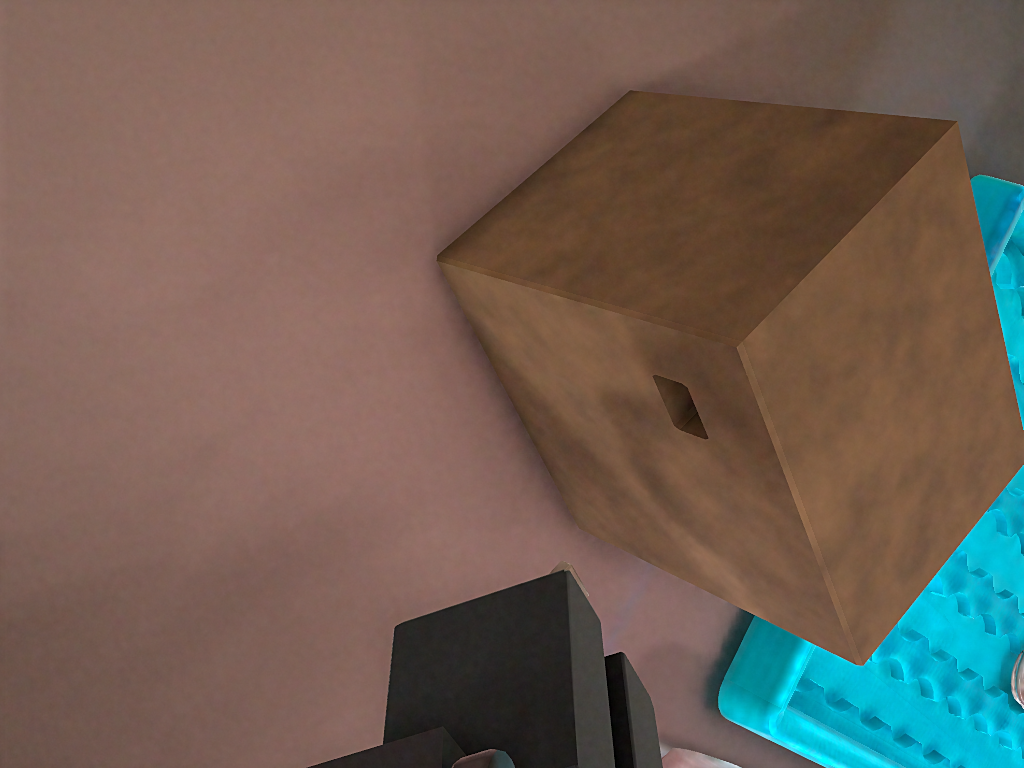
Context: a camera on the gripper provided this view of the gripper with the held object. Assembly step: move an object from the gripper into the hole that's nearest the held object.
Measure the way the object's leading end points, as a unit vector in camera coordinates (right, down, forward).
[0.66, -0.64, 0.38]

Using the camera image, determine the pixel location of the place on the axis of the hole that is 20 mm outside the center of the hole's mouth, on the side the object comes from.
(535, 555)

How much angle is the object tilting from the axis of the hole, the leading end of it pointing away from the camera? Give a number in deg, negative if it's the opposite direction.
1

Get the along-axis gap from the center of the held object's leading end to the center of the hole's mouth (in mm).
18.9 mm

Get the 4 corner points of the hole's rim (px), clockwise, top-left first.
(651, 373), (686, 384), (709, 441), (675, 428)

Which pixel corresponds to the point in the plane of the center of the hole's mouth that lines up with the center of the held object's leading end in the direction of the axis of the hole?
(711, 434)

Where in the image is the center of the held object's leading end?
(576, 577)

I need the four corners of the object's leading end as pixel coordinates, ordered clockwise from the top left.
(560, 558), (572, 563), (591, 595), (579, 590)

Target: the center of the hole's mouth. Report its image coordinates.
(680, 407)
